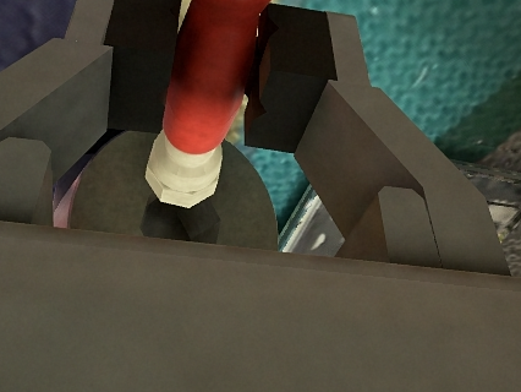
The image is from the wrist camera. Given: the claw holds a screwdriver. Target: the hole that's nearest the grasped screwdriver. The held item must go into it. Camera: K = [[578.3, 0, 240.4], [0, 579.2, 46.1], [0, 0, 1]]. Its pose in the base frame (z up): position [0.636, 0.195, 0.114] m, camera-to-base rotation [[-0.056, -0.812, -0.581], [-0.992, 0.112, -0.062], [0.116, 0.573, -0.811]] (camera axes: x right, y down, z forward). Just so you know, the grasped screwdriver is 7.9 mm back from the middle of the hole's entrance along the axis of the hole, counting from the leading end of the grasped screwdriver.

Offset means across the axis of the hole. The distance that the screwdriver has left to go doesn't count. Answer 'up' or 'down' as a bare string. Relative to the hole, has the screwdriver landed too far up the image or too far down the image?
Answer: up
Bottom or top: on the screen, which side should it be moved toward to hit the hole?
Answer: bottom
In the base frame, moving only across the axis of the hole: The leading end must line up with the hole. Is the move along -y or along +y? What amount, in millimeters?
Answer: -y, 2.0 mm
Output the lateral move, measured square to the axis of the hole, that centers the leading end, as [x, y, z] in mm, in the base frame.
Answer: [-4.6, -2.0, 7.3]
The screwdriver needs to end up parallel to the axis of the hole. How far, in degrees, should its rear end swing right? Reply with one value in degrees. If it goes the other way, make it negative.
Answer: 14
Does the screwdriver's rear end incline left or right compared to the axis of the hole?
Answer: Left
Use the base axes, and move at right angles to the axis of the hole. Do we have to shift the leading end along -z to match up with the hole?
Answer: No
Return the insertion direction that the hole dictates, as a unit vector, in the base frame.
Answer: [-0.81, 0.44, -0.39]
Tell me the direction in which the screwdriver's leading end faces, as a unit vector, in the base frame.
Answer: [-0.94, 0.22, -0.26]
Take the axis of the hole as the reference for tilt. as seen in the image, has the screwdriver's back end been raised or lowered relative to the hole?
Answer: it's been raised.
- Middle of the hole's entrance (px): (181, 223)
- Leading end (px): (182, 174)
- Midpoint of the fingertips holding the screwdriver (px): (217, 19)
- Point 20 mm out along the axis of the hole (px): (218, 198)
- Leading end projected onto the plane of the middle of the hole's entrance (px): (169, 185)
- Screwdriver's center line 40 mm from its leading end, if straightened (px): (270, 98)
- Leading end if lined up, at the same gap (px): (195, 214)
